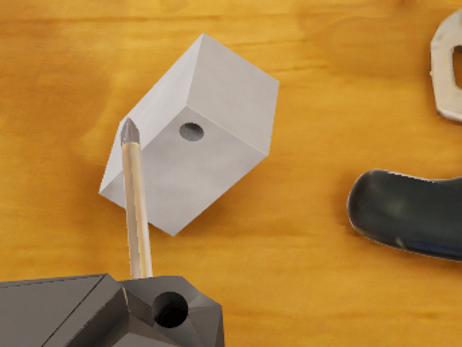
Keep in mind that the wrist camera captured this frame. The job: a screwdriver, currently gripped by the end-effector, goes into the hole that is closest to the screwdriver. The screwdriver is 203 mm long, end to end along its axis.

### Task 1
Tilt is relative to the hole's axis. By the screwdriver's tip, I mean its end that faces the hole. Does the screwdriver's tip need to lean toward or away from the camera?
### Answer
It needs to lean away from the camera.

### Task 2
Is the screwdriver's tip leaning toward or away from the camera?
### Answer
It's leaning toward the camera.

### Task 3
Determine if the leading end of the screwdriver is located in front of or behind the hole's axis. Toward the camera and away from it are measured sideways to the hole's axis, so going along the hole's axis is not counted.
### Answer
In front

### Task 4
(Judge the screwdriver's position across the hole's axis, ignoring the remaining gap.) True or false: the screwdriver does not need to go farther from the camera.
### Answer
False

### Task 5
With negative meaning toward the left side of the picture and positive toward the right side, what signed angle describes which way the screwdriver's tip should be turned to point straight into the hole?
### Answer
+16°

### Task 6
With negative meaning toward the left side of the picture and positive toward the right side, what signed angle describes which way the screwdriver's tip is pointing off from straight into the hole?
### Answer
-16°

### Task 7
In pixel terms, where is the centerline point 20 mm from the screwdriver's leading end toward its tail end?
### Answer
x=133, y=180

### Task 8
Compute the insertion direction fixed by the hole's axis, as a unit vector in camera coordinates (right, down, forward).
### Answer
[0.19, -0.71, 0.68]

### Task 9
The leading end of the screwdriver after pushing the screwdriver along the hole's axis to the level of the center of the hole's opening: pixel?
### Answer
x=130, y=109

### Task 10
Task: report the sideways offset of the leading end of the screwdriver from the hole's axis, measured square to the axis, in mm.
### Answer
17.0
